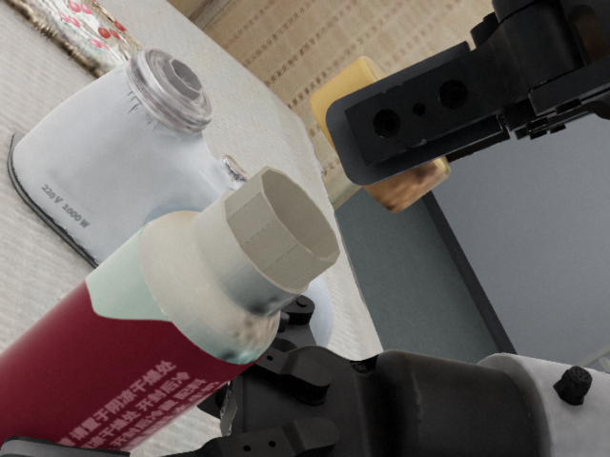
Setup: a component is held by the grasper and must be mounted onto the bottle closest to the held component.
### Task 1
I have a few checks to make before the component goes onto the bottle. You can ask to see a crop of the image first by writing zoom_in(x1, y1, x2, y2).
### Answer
zoom_in(160, 50, 420, 310)
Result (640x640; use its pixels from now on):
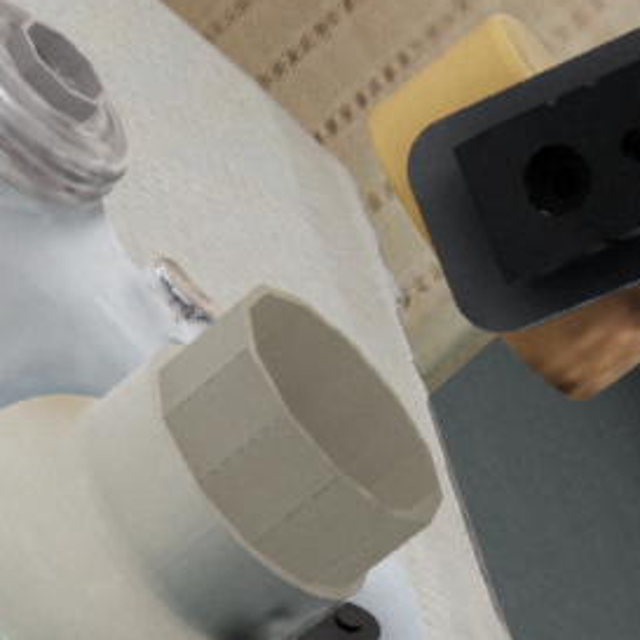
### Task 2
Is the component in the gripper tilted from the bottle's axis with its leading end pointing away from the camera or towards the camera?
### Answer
Towards
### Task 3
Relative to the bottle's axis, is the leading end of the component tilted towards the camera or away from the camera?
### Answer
Towards
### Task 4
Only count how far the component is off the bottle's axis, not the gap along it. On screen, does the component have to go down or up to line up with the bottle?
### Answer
Down
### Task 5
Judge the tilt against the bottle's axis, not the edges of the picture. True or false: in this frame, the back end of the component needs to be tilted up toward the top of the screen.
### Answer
True
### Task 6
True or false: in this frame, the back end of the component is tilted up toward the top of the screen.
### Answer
False
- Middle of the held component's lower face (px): [479, 256]
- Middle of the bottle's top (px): [346, 402]
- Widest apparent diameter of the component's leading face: 361 px
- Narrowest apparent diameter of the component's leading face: 66 px
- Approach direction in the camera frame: [-0.73, 0.59, 0.35]
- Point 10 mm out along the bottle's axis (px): [409, 350]
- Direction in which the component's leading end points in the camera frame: [-0.77, 0.57, 0.29]
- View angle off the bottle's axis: 70.0°
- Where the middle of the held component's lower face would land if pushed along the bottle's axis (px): [329, 379]
